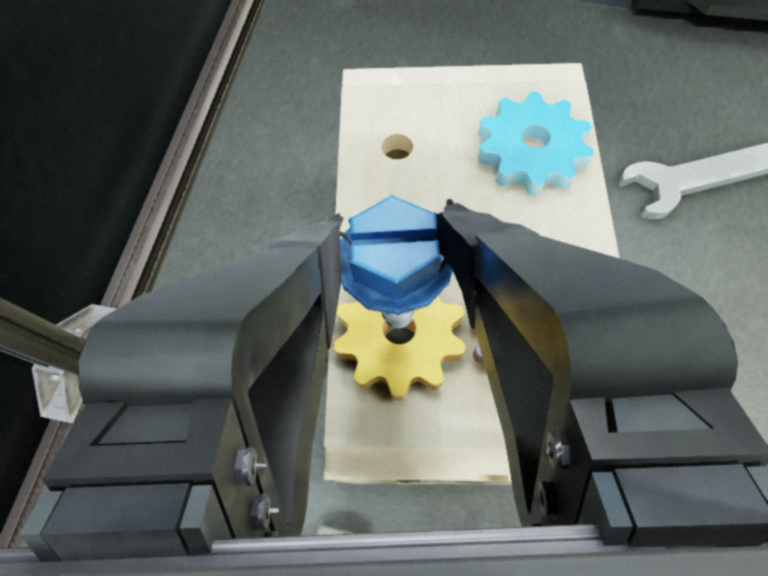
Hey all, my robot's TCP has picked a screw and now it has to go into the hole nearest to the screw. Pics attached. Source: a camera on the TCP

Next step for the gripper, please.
Move the screw 0.17 cm away from the camera. Then slide it straight in.
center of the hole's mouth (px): (399, 328)
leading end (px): (398, 315)
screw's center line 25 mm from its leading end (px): (397, 287)
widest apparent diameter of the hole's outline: 33 px
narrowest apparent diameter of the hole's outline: 31 px
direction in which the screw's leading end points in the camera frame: [0.04, 0.40, 0.92]
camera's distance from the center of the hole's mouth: 20.8 cm
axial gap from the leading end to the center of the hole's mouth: 2.00 cm
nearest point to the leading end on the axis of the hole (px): (398, 310)
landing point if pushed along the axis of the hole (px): (399, 332)
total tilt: 0.7°
